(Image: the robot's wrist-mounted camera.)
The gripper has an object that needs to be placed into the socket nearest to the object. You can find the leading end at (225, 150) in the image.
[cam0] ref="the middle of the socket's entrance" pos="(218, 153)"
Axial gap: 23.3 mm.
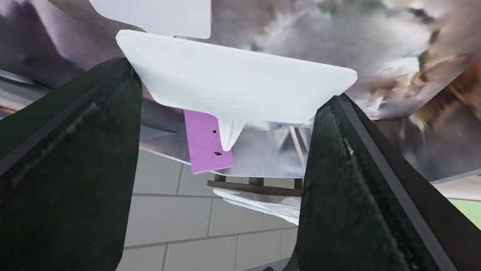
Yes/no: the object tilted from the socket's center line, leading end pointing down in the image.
Yes
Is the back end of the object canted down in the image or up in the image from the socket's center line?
Up
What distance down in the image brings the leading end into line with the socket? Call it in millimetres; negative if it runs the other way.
-1.2
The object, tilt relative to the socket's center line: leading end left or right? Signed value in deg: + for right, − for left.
-1
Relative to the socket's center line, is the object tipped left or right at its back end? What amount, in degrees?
Right, 1°
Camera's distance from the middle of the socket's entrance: 15.8 cm
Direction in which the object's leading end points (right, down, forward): [-0.13, 0.33, 0.94]
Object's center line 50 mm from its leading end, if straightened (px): (229, 133)
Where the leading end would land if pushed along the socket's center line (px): (225, 154)
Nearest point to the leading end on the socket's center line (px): (218, 148)
